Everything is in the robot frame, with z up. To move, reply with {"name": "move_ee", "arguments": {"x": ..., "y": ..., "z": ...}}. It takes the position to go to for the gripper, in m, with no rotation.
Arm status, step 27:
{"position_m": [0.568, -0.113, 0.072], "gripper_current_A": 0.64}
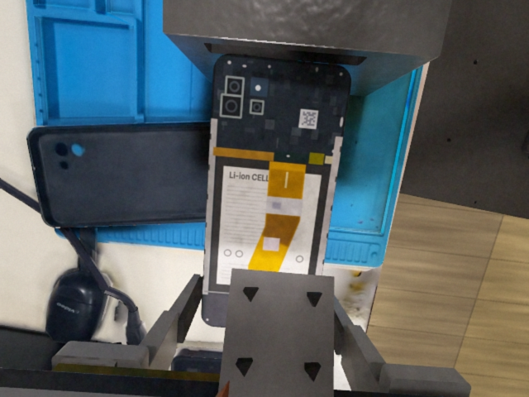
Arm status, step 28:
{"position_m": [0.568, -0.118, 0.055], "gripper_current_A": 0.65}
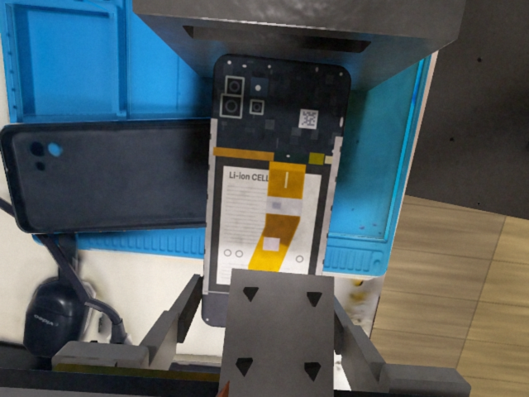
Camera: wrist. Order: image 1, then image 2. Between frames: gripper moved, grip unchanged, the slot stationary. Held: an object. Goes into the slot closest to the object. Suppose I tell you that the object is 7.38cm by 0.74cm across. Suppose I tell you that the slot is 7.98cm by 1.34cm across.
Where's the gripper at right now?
[0.568, -0.118, 0.055]
